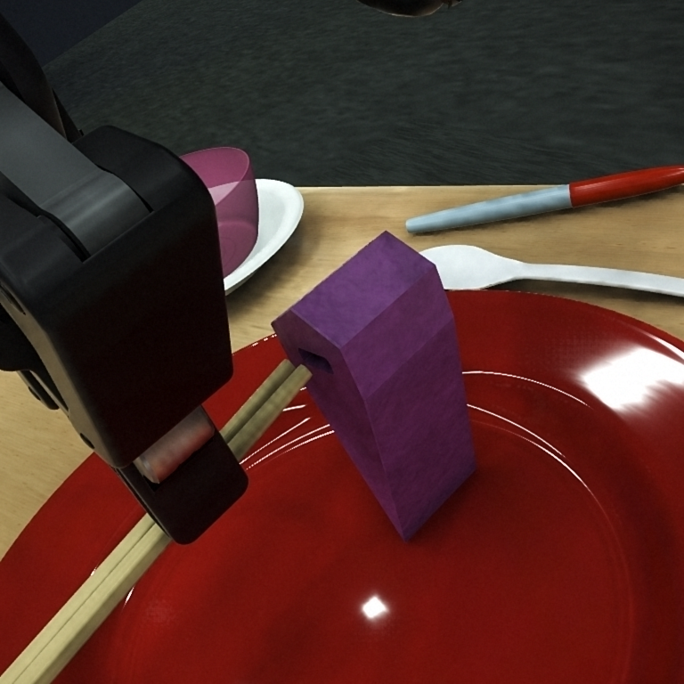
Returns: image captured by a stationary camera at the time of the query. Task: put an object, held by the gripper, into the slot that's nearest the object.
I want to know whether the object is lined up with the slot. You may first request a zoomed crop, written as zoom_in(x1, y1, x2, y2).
zoom_in(200, 280, 350, 430)
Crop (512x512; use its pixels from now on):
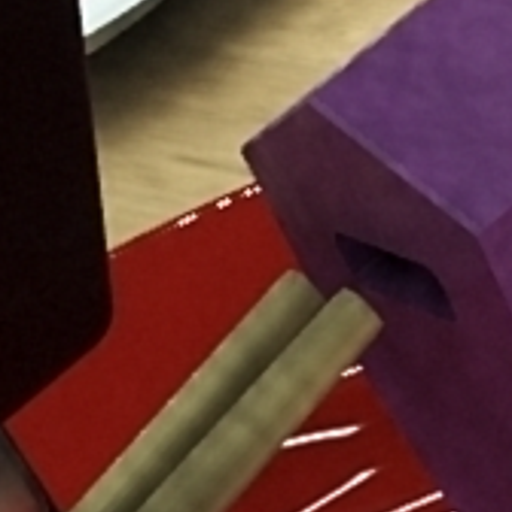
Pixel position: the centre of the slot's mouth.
[394, 276]
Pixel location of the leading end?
[335, 297]
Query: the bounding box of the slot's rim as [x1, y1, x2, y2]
[334, 232, 455, 321]
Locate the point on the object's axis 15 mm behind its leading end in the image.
[206, 444]
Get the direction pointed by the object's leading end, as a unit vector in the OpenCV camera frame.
[0.62, -0.72, 0.30]
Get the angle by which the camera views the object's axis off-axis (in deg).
76°
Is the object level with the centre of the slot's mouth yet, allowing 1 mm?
no
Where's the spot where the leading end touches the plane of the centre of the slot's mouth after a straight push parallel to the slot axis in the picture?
[374, 264]
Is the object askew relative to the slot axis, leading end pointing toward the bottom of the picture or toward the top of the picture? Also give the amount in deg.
up, 8°
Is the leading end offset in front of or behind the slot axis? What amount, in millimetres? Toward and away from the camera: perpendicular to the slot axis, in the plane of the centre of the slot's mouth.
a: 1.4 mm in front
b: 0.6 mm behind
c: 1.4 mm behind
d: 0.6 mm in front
c
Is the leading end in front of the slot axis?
no
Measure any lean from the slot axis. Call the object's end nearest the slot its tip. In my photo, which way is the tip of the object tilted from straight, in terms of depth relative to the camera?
Toward the camera
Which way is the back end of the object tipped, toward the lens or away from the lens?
Away from the lens
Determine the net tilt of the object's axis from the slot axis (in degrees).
10°
